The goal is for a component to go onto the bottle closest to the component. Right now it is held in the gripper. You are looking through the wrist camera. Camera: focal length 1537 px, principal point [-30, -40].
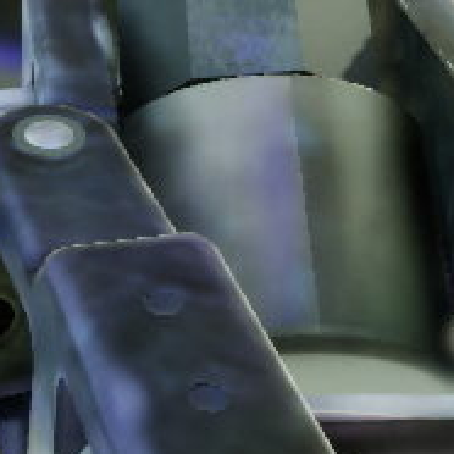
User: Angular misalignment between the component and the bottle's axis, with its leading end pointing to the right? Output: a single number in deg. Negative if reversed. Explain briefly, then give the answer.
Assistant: Leading end at [256, 157]
20 mm back along its center line: [278, 350]
If it were straight, that would be at [276, 356]
The difference has a component of 2.7 px to the right
At about 11.0 px/mm, that's 2.7 / 11.0 = 0.2 mm
Its tail end leans asin(0.2 / 20) = 1° that way, so its leading end points to the left
Answer: -1

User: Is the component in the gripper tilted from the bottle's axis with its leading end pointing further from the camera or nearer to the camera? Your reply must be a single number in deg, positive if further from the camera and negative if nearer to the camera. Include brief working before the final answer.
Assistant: If it were straight, the component would be seen about 67° from end-on
It's seen about 62° from end-on
Its tail end leans 67 - 62 = 5° nearer to the camera, so its leading end points further from the camera
Answer: 5

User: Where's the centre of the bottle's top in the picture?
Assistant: [251, 129]

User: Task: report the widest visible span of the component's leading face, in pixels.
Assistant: 329

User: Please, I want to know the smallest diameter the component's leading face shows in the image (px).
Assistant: 153

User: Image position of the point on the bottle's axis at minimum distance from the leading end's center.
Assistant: [254, 155]

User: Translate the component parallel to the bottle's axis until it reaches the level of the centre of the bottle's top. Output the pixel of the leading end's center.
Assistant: [254, 130]
